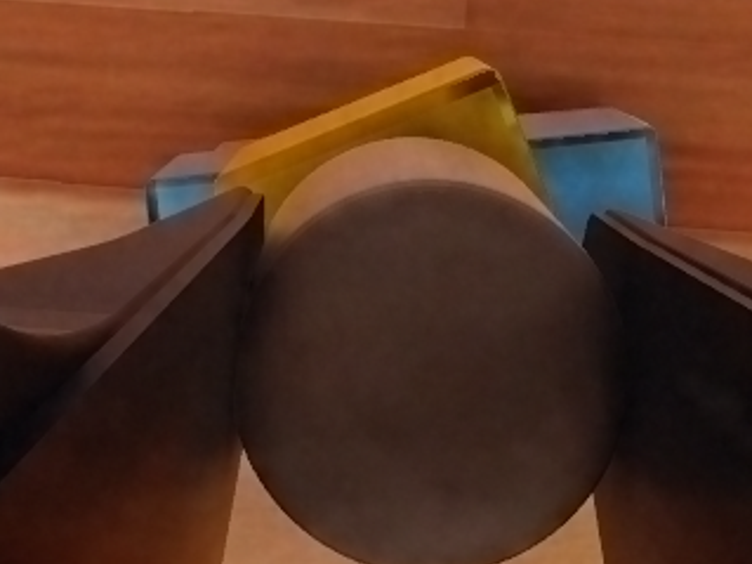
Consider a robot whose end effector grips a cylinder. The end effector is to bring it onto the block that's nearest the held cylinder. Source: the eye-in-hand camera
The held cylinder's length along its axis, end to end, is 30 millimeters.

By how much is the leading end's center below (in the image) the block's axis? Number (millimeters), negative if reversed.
1.8

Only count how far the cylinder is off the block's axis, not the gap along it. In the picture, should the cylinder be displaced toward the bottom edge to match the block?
No

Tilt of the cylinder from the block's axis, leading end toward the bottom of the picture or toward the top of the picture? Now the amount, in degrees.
up, 0.2°
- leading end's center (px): (411, 293)
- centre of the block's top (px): (409, 264)
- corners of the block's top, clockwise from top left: (207, 182), (497, 63), (613, 347), (323, 464)
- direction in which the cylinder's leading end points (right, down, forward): [0.01, -0.03, 1.00]

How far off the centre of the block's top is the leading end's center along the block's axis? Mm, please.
Hard to tell when looking along the axis: about 0 to 13 mm. A look from the side would help.
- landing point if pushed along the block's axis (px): (409, 283)
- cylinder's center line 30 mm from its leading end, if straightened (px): (425, 377)
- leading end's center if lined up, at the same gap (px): (411, 274)
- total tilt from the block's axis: 0.4°
